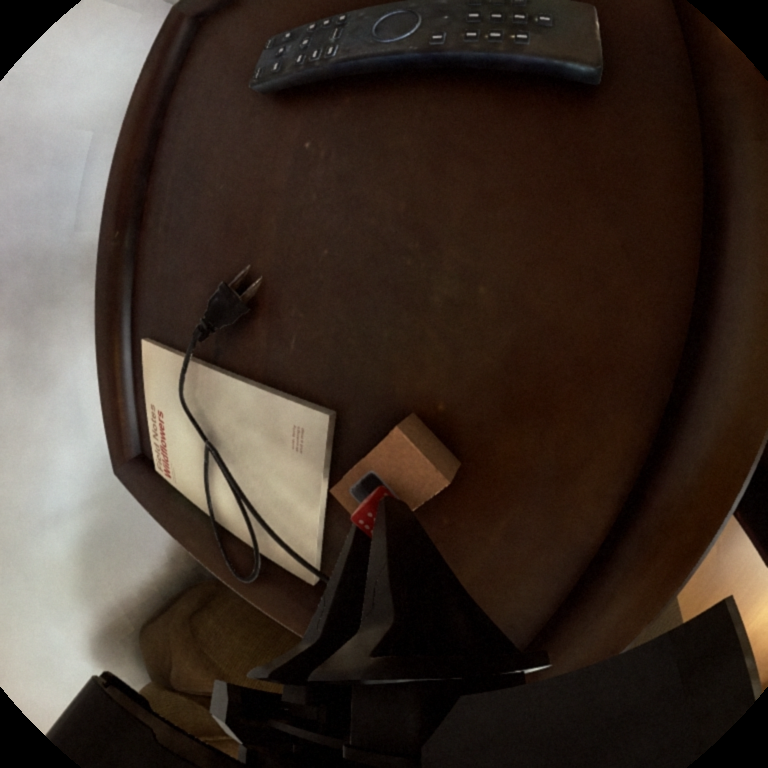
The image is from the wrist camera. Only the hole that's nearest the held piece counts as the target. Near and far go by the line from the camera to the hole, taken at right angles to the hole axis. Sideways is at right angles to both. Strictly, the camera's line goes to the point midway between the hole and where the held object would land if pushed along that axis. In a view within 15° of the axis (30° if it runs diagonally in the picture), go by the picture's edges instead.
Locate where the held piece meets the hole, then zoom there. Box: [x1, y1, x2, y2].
[300, 440, 430, 570]
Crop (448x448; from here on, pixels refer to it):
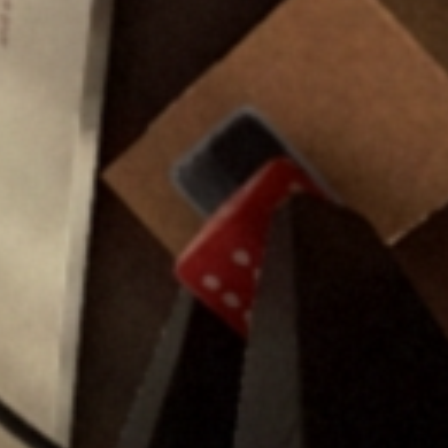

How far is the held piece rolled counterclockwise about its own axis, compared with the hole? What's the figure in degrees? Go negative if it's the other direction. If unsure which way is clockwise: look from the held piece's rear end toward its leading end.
2

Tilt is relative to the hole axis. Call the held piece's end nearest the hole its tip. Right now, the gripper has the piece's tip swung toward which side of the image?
Left

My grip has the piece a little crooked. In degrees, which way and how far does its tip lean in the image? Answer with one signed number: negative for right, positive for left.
5°

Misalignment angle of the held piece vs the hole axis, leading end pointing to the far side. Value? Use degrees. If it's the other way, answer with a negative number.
0

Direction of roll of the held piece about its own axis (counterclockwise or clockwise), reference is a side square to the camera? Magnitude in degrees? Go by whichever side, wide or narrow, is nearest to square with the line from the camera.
12 deg clockwise

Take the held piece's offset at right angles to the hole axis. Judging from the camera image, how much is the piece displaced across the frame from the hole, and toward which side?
6 mm toward the right
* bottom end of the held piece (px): [293, 218]
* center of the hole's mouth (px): [254, 192]
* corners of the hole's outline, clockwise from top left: [170, 175], [247, 107], [344, 209], [261, 271]
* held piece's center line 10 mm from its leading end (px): [260, 267]
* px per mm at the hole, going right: 8.2
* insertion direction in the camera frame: [0.42, -0.20, 0.88]
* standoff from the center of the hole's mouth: 2 mm
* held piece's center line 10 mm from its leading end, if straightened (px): [255, 262]
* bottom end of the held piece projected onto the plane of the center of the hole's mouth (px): [298, 211]
